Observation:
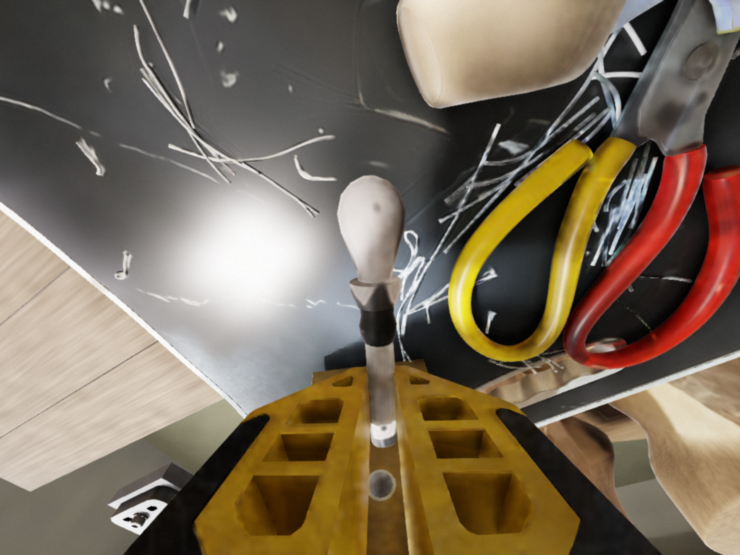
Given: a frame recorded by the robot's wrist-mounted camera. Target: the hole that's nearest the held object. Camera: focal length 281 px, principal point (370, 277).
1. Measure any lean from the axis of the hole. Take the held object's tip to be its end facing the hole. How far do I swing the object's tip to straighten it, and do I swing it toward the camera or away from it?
11°, away from the camera

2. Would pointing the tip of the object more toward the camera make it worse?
Yes

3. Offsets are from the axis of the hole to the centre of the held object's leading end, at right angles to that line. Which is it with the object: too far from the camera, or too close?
Too close to the camera, 3.0 mm.

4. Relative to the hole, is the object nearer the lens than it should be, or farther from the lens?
Nearer

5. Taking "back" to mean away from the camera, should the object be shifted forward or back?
back

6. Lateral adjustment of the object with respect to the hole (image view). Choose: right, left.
Left

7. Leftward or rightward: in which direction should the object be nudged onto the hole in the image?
Leftward

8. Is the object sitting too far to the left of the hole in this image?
No
